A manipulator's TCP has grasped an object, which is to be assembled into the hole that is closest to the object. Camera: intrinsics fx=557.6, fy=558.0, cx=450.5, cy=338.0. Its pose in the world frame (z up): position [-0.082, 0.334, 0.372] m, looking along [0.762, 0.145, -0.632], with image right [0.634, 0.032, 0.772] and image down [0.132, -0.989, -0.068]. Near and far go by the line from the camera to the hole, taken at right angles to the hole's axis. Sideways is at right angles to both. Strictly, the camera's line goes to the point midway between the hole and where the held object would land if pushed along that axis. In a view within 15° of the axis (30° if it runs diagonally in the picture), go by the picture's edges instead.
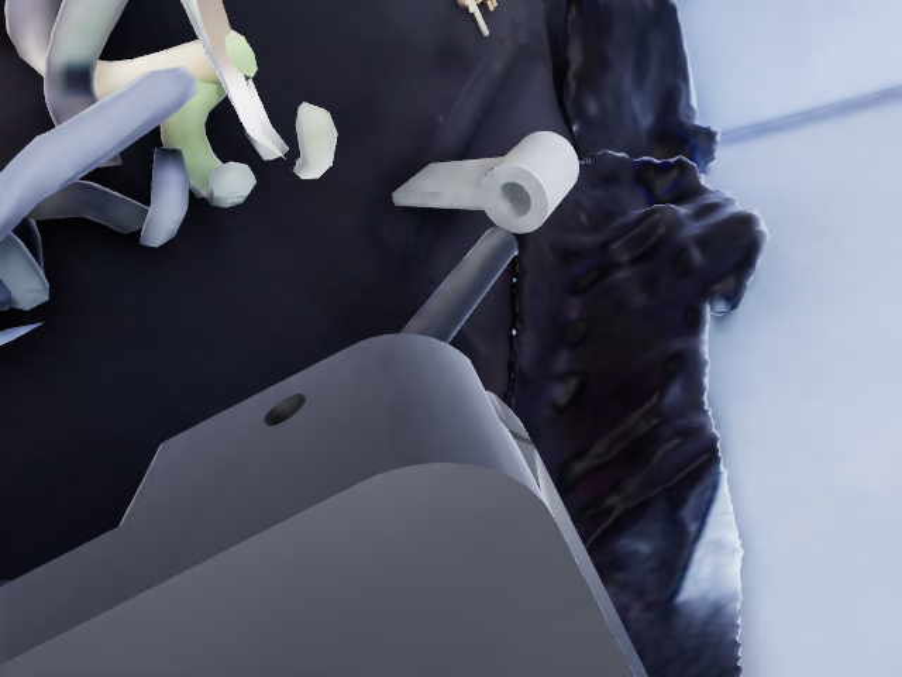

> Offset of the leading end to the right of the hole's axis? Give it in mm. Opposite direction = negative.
7
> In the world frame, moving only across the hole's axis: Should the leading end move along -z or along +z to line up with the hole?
+z
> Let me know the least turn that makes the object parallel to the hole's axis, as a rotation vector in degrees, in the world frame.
[0, 0, -1]
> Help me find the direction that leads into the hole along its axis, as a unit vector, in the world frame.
[0.72, 0.70, 0.00]
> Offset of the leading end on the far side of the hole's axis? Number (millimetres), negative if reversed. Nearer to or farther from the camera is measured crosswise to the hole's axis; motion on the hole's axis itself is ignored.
6
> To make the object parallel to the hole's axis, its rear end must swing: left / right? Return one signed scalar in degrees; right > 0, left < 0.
-1.2
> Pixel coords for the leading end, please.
(501, 242)
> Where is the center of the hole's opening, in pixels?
(513, 200)
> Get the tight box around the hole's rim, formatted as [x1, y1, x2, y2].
[496, 182, 531, 217]
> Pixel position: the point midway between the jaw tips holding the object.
(351, 413)
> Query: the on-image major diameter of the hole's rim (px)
38
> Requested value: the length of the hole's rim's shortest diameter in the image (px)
32
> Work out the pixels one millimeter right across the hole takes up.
2.9
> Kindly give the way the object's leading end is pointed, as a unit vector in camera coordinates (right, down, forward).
[0.46, -0.61, 0.64]
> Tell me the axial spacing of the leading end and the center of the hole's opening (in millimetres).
13
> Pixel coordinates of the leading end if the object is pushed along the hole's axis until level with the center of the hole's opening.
(516, 224)
